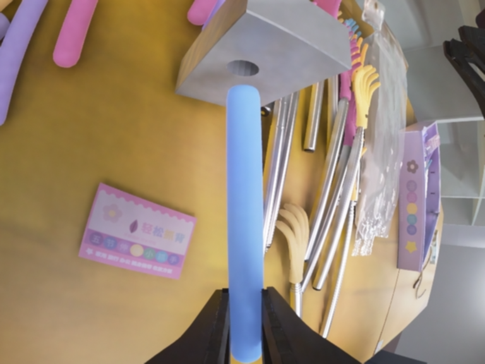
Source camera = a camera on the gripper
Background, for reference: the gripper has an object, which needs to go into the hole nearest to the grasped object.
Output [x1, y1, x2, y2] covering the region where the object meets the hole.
[120, 0, 340, 220]
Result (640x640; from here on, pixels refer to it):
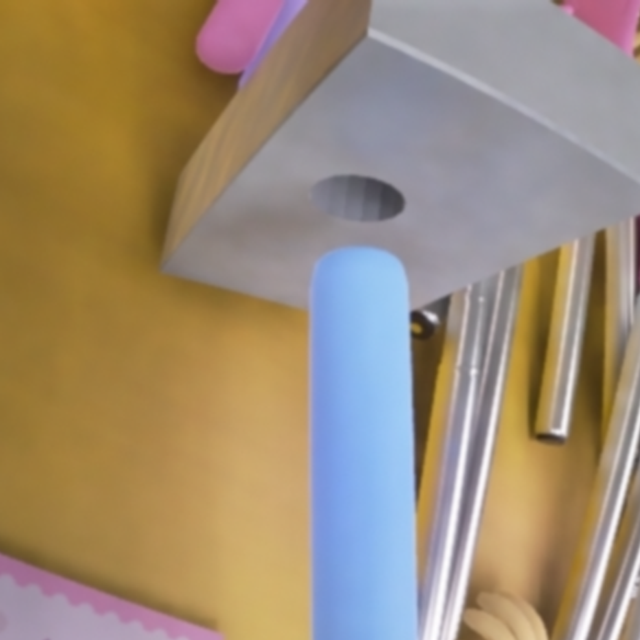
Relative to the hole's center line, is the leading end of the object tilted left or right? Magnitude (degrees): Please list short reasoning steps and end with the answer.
Leading end at (358, 263)
30 mm back along its center line: (362, 486)
If it were straight, that would be at (332, 484)
The difference has a component of 29.6 px right
At about 8.08 px/mm, that's 29.6 / 8.08 = 3.7 mm
Its rear end leans asin(3.7 / 30) = 7° that way, so its leading end points left
Answer: Left, 7°
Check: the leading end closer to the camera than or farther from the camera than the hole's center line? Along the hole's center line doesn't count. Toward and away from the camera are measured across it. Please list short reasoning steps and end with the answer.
Leading end at (358, 263), hole at (357, 199)
Gap along the axis ≈ 11.1 mm
Pushed straight in, it lands at (367, 192)
Its miss has a component of 8.1 px closer to the camera
Scale that way ≈ 3.49 px/mm
Offset = 8.1 / 3.49 = 2.3 mm
Answer: Closer
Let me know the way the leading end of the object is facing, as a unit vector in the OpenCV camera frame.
[-0.01, -1.00, 0.07]
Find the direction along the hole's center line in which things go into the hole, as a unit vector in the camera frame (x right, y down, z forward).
[0.11, -0.99, 0.07]
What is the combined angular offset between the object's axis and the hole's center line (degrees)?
7°
